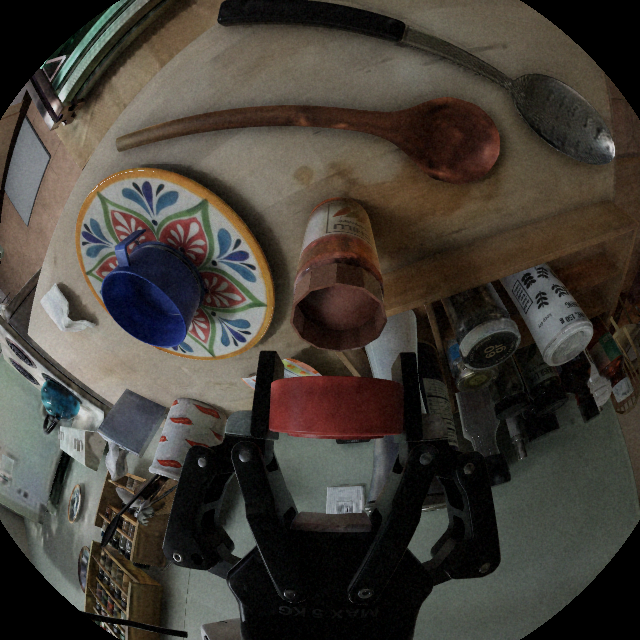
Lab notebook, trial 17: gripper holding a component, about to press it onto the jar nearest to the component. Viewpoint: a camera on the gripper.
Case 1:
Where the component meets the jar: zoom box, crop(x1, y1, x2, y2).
crop(260, 220, 510, 470)
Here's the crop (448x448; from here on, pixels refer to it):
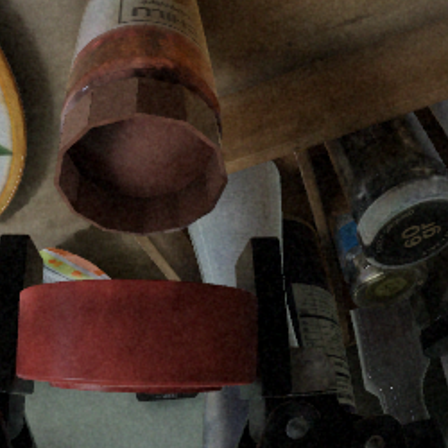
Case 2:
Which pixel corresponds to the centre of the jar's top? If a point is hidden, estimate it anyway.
(140, 182)
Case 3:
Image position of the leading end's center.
(138, 303)
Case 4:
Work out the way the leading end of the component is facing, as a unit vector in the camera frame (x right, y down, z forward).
[0.04, -0.91, 0.41]
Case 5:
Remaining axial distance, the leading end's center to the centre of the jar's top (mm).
37.2 mm
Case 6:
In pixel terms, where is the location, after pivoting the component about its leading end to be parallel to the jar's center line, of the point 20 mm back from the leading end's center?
(136, 382)
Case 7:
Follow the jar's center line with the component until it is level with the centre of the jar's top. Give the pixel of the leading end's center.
(140, 189)
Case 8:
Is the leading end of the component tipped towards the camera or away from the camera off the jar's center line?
towards
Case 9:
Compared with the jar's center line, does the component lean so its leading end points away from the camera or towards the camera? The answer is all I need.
towards
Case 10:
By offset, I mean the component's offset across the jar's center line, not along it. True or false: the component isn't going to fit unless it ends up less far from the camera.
True
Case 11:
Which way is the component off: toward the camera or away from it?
Away from the camera, 2.5 mm.
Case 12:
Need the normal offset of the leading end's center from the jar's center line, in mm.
2.5 mm
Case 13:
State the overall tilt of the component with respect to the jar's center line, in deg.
20°
